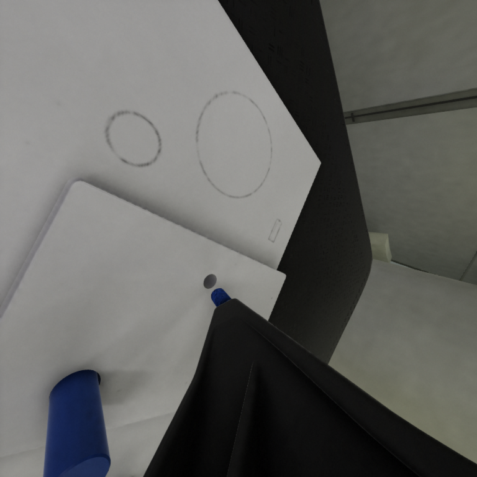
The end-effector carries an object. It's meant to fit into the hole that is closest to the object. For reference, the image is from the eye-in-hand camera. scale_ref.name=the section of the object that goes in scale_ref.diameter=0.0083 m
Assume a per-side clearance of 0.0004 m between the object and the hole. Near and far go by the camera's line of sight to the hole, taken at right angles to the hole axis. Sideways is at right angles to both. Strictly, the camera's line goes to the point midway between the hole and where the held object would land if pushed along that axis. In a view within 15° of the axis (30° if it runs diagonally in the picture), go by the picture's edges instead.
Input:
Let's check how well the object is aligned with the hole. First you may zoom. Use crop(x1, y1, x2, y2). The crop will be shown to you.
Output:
crop(160, 230, 260, 330)
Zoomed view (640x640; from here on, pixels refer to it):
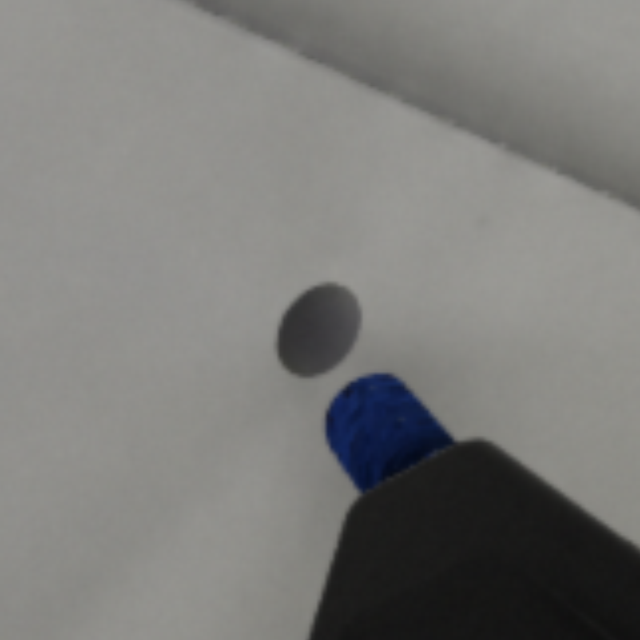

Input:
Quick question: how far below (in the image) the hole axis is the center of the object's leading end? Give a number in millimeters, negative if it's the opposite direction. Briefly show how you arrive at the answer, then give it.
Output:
Leading end at x=368, y=416, hole at x=320, y=330
Gap along the axis ≈ 11.6 mm
Pushed straight in, it lands at x=298, y=363
Its miss has a component of 39.7 px toward the bottom of the picture
Scale that way ≈ 11.17 px/mm
Offset = 39.7 / 11.17 = 3.6 mm
Answer: +3.6

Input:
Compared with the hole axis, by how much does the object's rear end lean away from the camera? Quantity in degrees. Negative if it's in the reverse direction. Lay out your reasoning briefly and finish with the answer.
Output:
Leading end at x=368, y=416
10 mm back along its center line: x=407, y=467
If it were straight, that would be at x=438, y=469
The difference has a component of 22.9 px nearer to the camera
At about 8.61 px/mm, that's 22.9 / 8.61 = 2.7 mm
Its rear end leans asin(2.7 / 10) = 16° that way, so its leading end points further from the camera
Answer: -16

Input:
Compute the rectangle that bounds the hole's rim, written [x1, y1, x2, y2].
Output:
[278, 284, 360, 376]

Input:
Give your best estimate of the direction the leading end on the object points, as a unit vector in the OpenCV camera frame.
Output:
[-0.40, -0.14, 0.91]
